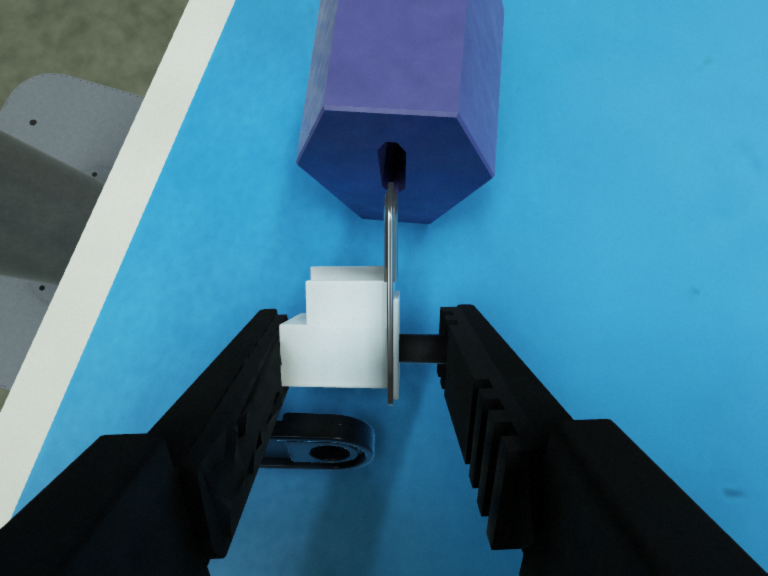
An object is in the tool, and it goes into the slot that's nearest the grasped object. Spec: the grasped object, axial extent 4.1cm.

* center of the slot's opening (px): [392, 171]
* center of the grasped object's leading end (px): [391, 183]
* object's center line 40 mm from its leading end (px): [391, 384]
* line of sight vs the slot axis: 62.1 degrees
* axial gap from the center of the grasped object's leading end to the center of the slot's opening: 4 mm
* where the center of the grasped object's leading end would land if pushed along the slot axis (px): [393, 165]

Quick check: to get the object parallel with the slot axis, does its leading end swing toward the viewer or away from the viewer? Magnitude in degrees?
away, 12.9 degrees

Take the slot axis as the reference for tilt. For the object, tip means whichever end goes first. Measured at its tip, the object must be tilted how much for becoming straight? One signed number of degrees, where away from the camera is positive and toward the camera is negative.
+12.9°

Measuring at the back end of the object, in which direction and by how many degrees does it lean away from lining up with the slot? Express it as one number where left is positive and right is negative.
-6.3°

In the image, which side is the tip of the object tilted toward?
Left

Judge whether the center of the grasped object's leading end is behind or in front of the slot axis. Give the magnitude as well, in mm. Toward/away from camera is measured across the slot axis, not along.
in front, 2 mm
